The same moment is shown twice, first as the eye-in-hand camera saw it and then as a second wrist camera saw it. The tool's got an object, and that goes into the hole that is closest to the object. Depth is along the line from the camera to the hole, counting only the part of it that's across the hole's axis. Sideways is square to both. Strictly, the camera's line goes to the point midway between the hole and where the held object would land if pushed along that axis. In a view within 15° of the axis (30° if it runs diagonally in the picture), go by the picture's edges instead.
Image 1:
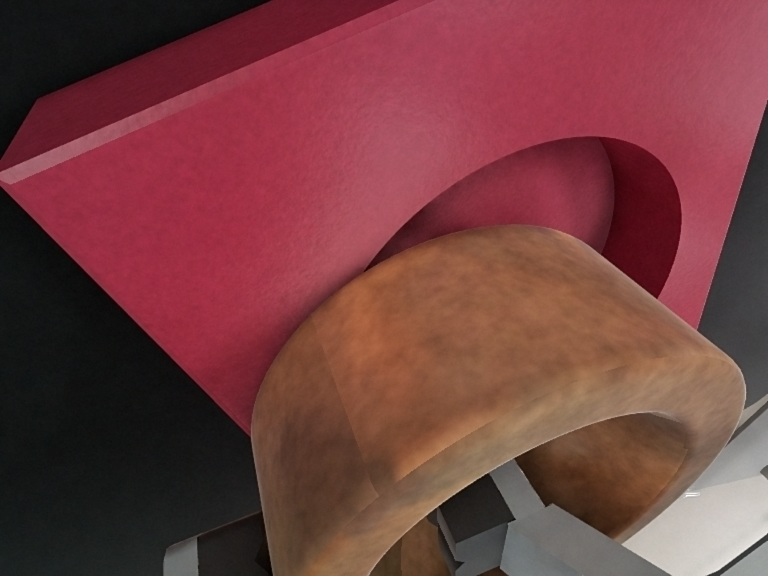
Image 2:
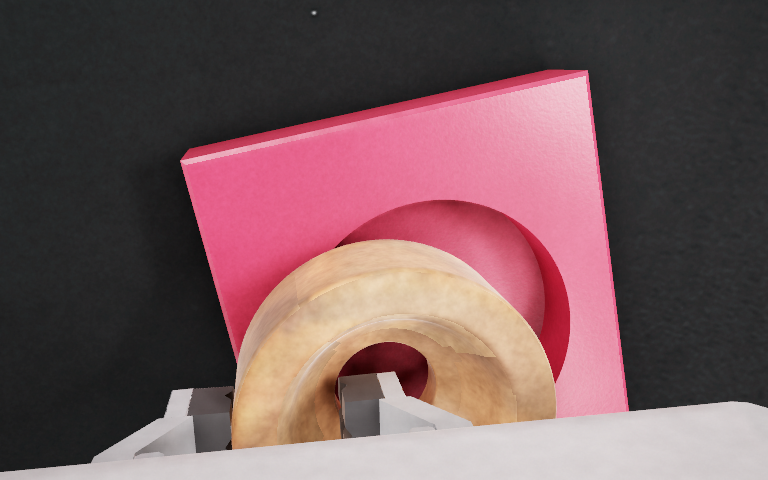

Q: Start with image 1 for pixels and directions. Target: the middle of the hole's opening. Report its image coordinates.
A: (515, 330)

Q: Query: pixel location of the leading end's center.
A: (445, 388)

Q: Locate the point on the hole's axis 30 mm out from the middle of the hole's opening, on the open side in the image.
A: (625, 455)

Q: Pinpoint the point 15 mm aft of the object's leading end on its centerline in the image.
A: (481, 449)

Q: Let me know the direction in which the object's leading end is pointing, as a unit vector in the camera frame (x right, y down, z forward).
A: [-0.34, -0.59, 0.73]

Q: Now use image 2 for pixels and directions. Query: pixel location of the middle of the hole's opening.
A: (436, 339)

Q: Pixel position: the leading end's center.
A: (380, 375)

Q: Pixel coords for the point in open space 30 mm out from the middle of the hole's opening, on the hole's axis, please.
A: (468, 385)

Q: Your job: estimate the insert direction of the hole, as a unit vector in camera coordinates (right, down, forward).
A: [-0.18, -0.23, 0.96]

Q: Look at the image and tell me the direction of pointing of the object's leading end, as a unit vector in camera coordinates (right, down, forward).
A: [-0.16, -0.23, 0.96]

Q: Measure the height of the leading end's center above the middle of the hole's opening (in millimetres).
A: 0.8 mm

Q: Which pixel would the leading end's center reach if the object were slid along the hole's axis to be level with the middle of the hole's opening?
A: (380, 373)

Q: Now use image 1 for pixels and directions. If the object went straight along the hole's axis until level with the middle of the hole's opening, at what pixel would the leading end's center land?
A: (443, 385)

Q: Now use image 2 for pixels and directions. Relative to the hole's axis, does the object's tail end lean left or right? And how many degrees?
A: Left, 1 degree

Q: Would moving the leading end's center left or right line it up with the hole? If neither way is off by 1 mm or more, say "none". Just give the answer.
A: Right

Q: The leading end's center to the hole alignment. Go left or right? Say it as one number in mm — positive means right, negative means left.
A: 18.5

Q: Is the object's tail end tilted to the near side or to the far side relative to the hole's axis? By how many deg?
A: Near side, 1 degree

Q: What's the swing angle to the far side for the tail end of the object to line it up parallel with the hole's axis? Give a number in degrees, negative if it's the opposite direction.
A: 1
